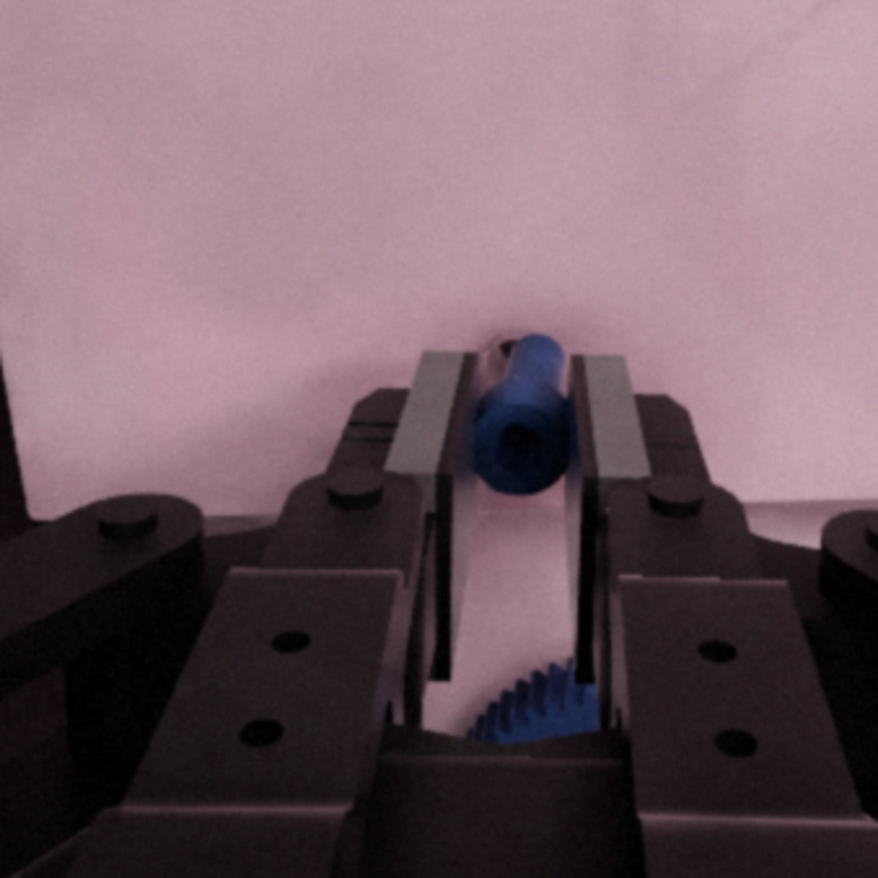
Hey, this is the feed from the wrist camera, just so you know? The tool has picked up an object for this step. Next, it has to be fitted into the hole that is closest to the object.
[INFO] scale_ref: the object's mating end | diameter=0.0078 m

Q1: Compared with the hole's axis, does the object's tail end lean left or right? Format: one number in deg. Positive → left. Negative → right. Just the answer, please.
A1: -0.9
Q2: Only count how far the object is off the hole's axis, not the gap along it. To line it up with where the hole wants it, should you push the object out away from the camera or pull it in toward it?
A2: Push out
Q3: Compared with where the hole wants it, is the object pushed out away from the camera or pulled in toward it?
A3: Pulled in
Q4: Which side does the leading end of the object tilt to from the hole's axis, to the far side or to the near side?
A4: near side
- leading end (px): (537, 359)
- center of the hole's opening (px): (515, 369)
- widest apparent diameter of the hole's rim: 60 px
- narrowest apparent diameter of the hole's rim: 56 px
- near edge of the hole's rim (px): (523, 342)
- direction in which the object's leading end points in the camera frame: [0.07, -0.27, 0.96]
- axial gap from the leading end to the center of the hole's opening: 1 mm
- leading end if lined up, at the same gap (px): (514, 372)
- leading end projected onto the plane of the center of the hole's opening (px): (538, 355)
